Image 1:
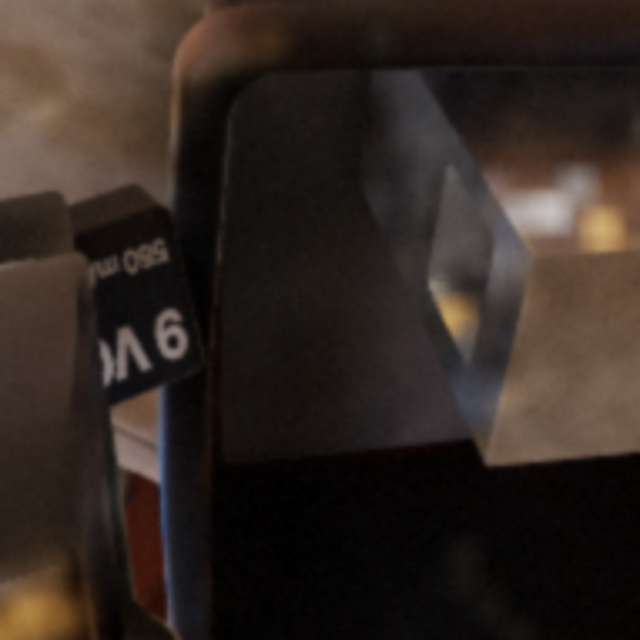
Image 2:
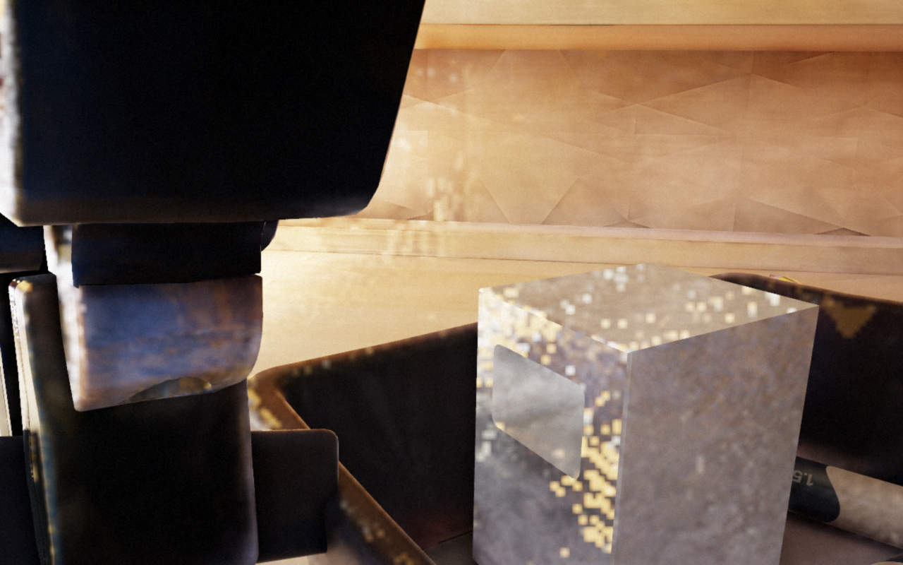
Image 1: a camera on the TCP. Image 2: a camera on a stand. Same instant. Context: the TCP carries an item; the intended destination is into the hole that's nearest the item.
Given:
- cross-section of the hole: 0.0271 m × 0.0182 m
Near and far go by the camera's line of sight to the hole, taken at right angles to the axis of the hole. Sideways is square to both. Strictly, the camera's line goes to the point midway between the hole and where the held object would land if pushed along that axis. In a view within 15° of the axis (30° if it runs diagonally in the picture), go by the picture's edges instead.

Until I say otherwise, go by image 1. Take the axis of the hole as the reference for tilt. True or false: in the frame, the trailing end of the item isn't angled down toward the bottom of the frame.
False
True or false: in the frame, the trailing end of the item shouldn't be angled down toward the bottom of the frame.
True
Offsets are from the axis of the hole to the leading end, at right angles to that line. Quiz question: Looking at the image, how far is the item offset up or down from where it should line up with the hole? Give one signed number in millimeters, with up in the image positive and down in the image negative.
+2.1 mm
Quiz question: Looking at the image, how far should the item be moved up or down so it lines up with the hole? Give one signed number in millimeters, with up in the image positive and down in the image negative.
-2.1 mm
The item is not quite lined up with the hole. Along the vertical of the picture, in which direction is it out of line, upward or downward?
Upward
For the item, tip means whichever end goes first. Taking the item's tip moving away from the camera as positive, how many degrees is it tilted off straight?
7°
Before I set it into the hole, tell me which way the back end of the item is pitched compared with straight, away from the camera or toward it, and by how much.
Toward the camera by 7°
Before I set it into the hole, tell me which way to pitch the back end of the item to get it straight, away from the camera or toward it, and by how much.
Away from the camera by 7°
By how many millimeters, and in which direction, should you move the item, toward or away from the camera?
1.8 mm toward the camera
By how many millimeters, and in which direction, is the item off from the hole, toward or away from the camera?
1.8 mm away from the camera
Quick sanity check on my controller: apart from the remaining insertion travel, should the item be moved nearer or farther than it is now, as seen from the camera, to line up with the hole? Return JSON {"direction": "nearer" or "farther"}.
{"direction": "nearer"}
